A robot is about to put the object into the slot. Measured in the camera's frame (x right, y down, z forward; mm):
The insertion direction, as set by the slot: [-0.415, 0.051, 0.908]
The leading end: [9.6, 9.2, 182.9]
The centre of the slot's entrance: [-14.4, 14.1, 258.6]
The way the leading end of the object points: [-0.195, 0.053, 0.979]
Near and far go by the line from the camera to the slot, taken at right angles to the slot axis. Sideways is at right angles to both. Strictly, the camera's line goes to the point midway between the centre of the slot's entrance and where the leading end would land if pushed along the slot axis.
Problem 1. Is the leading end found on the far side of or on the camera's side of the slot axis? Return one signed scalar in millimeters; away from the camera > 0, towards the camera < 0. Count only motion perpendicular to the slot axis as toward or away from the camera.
-9.7

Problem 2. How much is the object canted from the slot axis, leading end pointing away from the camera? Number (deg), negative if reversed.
13.3

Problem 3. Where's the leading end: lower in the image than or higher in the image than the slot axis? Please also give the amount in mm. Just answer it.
higher, 0.8 mm
